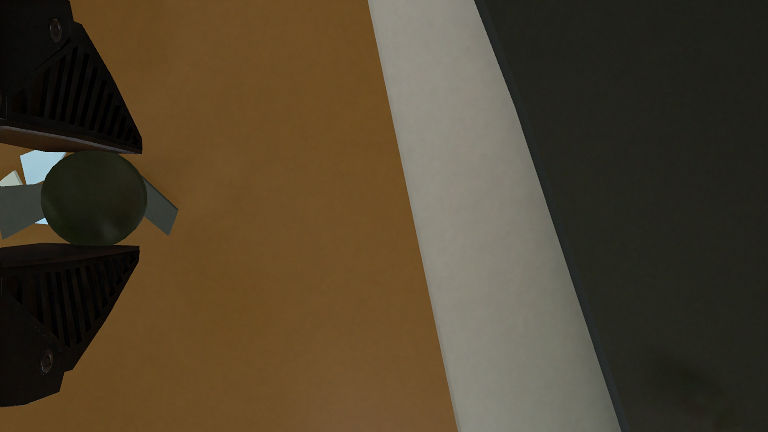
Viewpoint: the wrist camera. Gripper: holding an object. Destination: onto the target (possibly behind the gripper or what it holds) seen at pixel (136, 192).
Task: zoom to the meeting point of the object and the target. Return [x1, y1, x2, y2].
[0, 130, 220, 350]
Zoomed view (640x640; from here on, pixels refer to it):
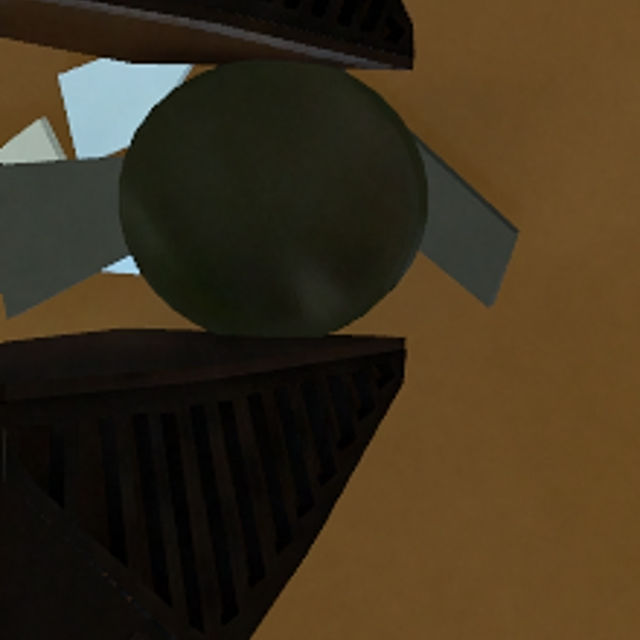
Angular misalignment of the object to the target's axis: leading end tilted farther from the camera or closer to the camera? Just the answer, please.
farther
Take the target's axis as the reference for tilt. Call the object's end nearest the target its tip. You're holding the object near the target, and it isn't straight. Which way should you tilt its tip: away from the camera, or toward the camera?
toward
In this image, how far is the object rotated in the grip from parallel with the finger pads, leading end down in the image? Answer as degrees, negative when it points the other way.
-7
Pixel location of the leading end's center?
(285, 196)
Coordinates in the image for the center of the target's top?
(398, 182)
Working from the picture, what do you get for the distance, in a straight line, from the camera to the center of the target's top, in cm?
24.7 cm
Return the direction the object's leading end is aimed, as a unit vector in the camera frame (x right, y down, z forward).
[-0.16, -0.13, 0.98]
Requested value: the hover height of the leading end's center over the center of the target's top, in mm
30.2 mm
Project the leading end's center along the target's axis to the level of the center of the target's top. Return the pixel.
(390, 160)
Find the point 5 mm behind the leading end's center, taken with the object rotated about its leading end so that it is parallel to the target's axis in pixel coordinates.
(264, 202)
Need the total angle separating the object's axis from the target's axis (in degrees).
9°
